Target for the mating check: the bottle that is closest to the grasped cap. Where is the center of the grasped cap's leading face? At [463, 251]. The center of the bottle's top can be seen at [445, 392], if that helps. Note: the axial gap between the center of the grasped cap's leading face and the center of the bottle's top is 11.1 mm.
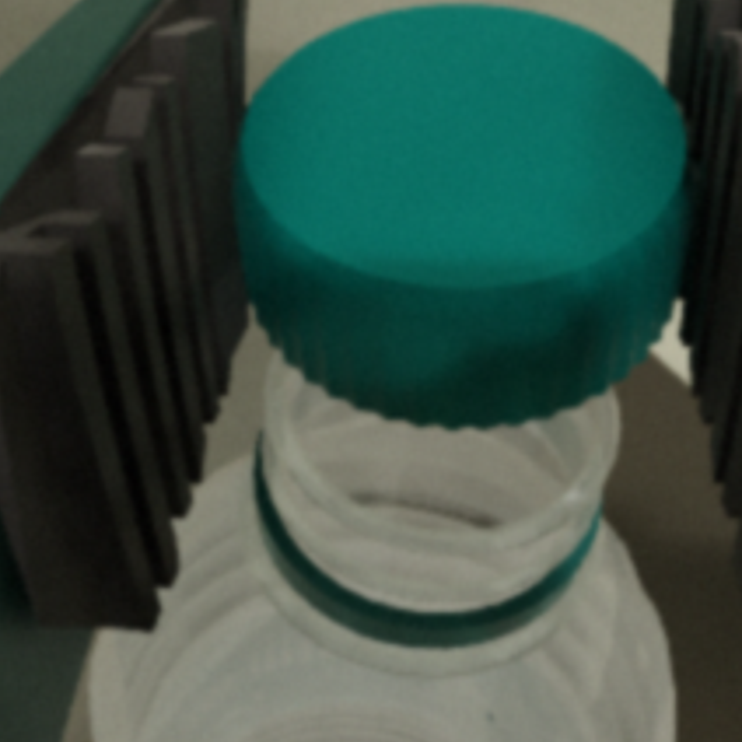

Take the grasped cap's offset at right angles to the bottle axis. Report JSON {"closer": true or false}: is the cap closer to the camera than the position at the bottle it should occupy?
{"closer": false}

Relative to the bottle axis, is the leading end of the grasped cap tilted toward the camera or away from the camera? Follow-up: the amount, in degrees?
Away, 1°

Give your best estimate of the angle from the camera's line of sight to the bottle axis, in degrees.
38°

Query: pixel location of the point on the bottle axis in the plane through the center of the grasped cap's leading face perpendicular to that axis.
[464, 297]

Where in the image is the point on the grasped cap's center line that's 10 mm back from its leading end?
[464, 146]

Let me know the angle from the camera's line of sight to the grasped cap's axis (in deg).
44°

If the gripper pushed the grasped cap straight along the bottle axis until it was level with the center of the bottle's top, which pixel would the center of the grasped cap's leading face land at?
[445, 347]

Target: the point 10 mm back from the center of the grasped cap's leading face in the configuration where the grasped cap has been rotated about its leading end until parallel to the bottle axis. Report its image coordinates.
[482, 147]
